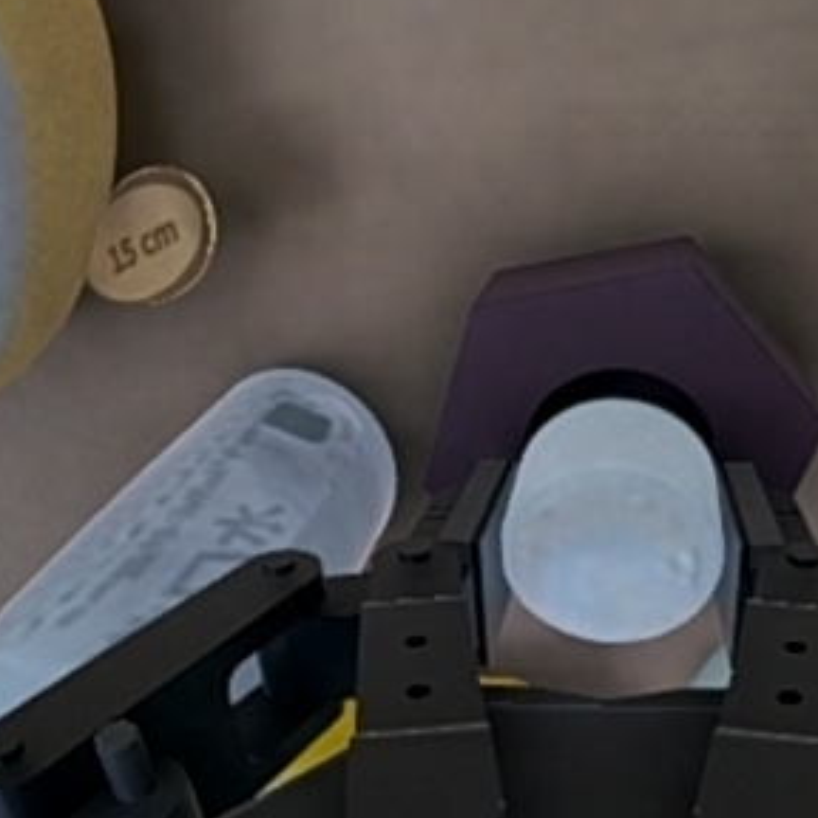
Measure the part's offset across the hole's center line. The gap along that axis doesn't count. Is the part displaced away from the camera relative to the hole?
Yes
